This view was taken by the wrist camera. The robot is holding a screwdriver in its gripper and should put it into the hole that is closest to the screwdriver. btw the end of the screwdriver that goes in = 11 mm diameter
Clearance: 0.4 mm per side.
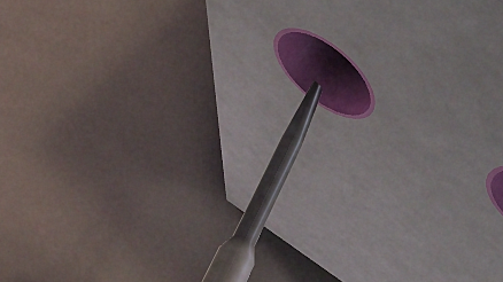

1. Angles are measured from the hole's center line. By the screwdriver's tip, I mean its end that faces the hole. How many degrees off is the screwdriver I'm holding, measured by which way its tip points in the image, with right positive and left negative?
-12.9°
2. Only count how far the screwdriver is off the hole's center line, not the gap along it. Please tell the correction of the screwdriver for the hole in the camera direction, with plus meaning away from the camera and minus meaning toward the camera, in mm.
+2 mm
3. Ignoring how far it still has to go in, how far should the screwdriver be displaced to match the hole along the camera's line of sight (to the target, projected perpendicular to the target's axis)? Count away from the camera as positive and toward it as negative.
+2 mm
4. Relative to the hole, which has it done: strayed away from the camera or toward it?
toward
